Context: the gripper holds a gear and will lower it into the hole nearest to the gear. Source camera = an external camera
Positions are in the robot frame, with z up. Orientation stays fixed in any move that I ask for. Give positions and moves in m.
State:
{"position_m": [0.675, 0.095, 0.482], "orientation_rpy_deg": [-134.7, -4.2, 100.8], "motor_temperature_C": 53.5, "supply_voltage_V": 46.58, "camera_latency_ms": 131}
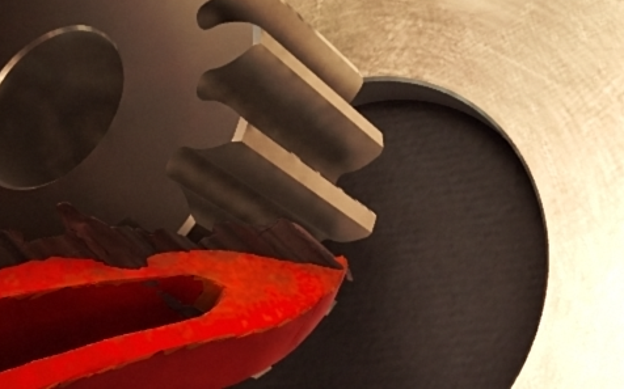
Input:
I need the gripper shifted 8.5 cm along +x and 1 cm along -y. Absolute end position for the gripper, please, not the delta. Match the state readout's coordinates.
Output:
[0.760, 0.085, 0.482]

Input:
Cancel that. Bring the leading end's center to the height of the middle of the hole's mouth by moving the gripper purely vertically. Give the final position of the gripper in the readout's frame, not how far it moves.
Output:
[0.675, 0.095, 0.456]
